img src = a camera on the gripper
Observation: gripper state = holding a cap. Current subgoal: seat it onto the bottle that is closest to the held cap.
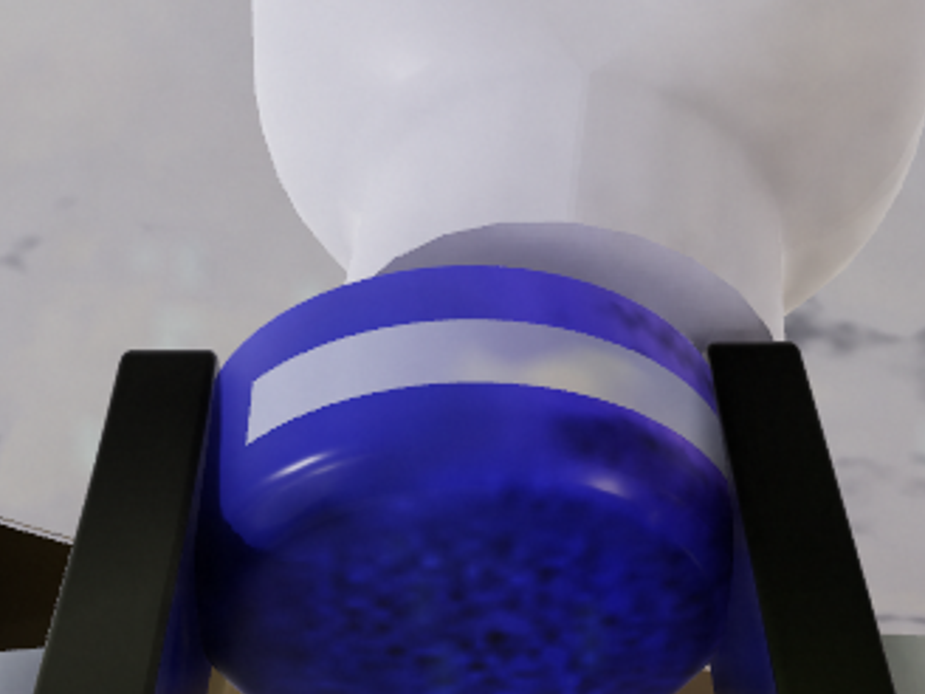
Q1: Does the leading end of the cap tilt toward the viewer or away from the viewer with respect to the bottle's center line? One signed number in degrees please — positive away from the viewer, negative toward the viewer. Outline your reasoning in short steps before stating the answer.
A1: If it were straight, the cap would be seen about 48° from end-on
It's seen about 54° from end-on
Its rear end leans 54 - 48 = 6° away from the viewer, so its leading end points toward the viewer
=> -6

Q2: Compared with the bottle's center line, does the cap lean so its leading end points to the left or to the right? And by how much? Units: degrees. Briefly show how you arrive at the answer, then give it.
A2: Leading end at (464, 434)
10 mm back along its center line: (464, 552)
If it were straight, that would be at (448, 543)
The difference has a component of 17.3 px to the right
At about 13.84 px/mm, that's 17.3 / 13.84 = 1.2 mm
Its rear end leans asin(1.2 / 10) = 7° that way, so its leading end points to the left
=> Left, 7 degrees

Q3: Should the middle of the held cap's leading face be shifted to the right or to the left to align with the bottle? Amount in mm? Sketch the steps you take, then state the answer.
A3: Leading end at (464, 434), bottle at (555, 397)
Gap along the axis ≈ 4.0 mm
Pushed straight on, it lands at (470, 395)
Its miss has a component of 84.5 px to the left
Scale that way ≈ 12.71 px/mm
Offset = 84.5 / 12.71 = 6.6 mm
=> Right, 6.6 mm

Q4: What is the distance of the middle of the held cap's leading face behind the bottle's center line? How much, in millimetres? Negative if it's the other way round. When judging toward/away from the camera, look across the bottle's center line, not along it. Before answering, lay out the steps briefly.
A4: Leading end at (464, 434), bottle at (555, 397)
Gap along the axis ≈ 4.0 mm
Pushed straight on, it lands at (470, 395)
Its miss has a component of 8.4 px away from the viewer
Scale that way ≈ 9.04 px/mm
Offset = 8.4 / 9.04 = 0.9 mm
=> 0.9

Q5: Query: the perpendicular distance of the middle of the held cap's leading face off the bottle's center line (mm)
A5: 6.7 mm
